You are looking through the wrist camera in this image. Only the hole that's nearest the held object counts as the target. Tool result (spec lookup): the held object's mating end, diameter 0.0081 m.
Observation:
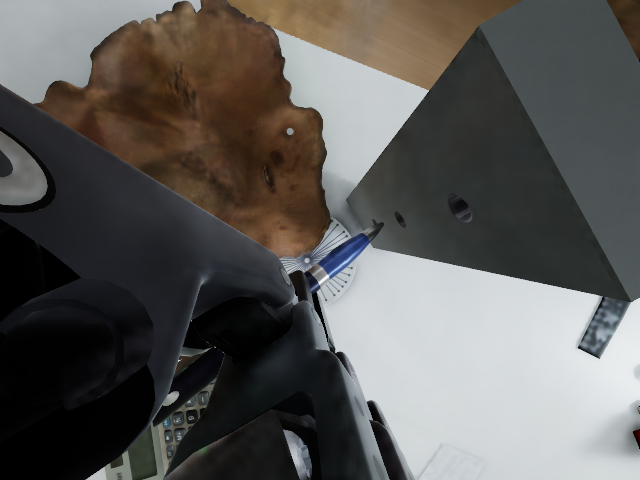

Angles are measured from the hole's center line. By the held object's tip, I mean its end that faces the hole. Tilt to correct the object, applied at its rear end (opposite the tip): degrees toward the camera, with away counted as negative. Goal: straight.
-20°
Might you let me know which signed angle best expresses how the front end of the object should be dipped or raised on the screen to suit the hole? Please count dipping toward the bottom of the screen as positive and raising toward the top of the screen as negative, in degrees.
+8°
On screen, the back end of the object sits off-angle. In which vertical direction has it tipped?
Down
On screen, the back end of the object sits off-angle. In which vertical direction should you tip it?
Up
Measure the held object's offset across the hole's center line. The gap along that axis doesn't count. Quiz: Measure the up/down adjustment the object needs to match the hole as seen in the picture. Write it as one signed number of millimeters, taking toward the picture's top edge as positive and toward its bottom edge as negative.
-3 mm
